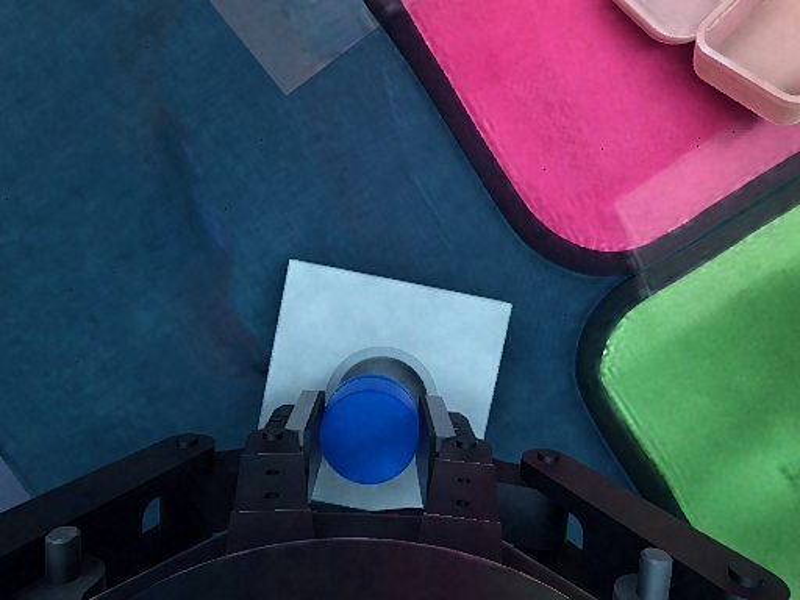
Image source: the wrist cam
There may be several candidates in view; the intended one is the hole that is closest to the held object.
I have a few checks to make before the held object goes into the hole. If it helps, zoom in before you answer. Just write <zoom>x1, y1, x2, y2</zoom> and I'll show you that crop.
<zoom>280, 300, 460, 480</zoom>
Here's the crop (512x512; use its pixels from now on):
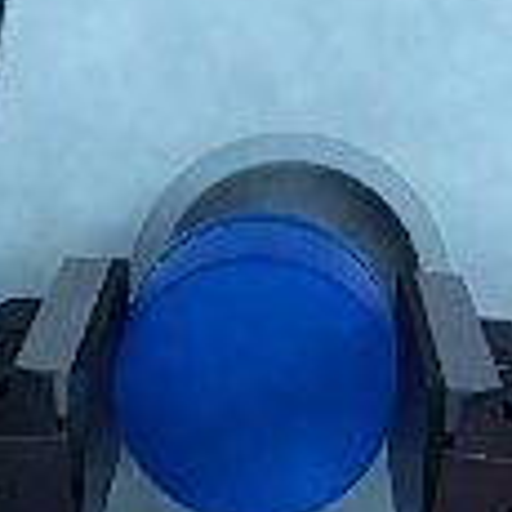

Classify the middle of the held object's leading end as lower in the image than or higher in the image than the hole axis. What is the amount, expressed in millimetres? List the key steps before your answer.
Leading end at [260, 339], hole at [289, 293]
Gap along the axis ≈ 20.5 mm
Pushed straight in, it lands at [264, 294]
Its miss has a component of 0.7 px down in the image
Scale that way ≈ 8.01 px/mm
Offset = 0.7 / 8.01 = 0.1 mm
Answer: 0.1 mm lower

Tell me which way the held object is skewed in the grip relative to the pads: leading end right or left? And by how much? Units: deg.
0°

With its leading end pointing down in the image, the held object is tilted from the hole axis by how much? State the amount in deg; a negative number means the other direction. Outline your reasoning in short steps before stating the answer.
Leading end at [260, 339]
10 mm back along its center line: [258, 372]
If it were straight, that would be at [257, 364]
The difference has a component of 7.6 px down in the image
At about 9.33 px/mm, that's 7.6 / 9.33 = 0.8 mm
Its back end leans asin(0.8 / 10) = 5° that way, so its leading end points up in the image
Answer: -5
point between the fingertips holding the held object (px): [258, 373]
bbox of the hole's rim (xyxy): [156, 161, 423, 424]
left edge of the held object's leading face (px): [124, 340]
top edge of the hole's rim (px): [289, 160]
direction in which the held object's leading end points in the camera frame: [-0.03, -0.15, 0.99]
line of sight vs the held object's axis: 20°
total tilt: 5°
